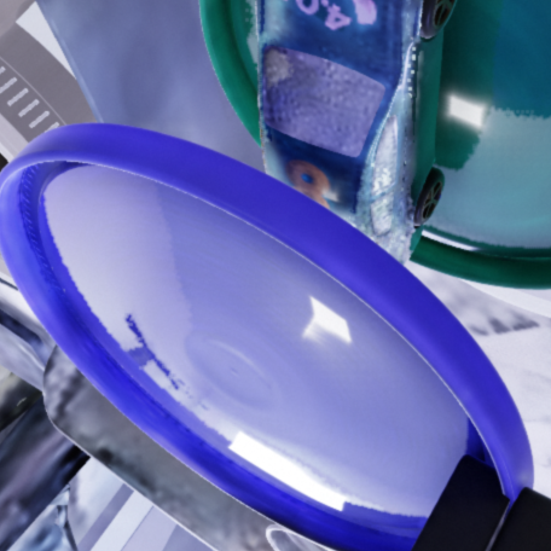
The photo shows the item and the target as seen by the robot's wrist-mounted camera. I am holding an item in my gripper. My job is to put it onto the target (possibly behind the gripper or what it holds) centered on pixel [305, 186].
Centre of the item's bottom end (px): (248, 351)
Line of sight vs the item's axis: 66 degrees
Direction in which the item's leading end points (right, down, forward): [0.56, -0.69, 0.46]
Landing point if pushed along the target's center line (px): (334, 233)
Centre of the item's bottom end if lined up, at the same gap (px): (213, 305)
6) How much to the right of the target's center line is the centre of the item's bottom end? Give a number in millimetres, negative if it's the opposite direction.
8
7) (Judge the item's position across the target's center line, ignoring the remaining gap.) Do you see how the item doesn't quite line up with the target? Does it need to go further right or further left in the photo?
It needs to go further left.
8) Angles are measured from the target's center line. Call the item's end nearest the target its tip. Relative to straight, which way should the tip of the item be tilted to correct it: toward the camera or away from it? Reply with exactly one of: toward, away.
toward
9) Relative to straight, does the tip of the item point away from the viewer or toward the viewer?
away
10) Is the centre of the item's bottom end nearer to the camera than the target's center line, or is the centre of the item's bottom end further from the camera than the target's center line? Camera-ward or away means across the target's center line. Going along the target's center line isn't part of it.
Further
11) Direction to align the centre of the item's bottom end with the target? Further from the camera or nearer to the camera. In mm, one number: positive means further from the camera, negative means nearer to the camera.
-6
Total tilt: 4 degrees
